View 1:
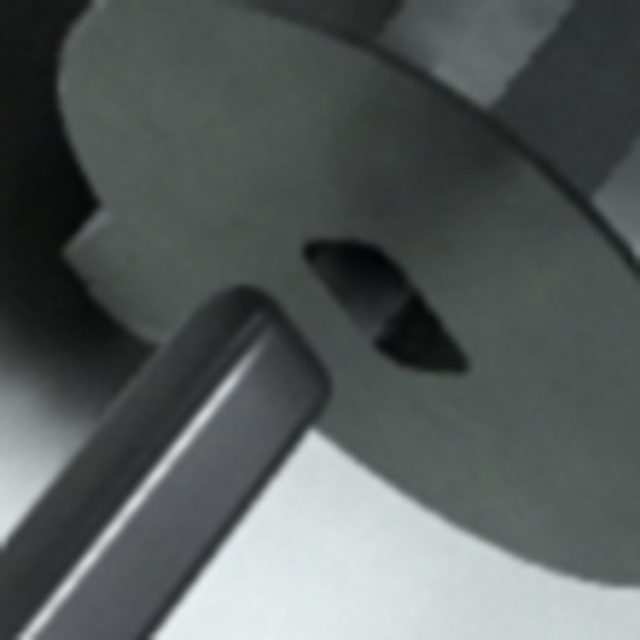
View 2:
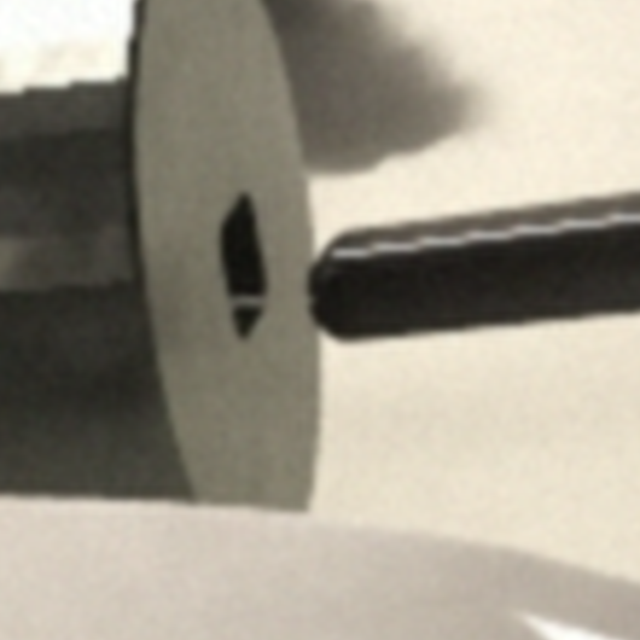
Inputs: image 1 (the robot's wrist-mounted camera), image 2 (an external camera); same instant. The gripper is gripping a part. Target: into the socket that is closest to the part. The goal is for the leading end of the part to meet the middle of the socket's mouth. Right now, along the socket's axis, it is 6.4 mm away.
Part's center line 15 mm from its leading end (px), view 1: (152, 492)
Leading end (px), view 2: (313, 289)
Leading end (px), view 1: (285, 325)
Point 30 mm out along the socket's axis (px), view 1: (115, 636)
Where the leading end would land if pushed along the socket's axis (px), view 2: (236, 296)
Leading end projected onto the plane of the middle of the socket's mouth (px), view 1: (339, 261)
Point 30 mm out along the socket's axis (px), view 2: (619, 230)
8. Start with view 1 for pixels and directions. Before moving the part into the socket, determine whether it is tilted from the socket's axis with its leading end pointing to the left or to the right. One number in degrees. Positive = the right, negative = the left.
-1
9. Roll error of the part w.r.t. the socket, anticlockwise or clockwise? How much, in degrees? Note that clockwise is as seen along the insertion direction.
6° clockwise
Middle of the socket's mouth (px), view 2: (244, 266)
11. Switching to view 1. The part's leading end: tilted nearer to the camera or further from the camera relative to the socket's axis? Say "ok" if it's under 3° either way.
ok
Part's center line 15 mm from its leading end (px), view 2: (503, 270)
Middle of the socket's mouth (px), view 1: (384, 307)
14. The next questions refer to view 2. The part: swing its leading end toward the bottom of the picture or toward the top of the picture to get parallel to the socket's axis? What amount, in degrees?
0°
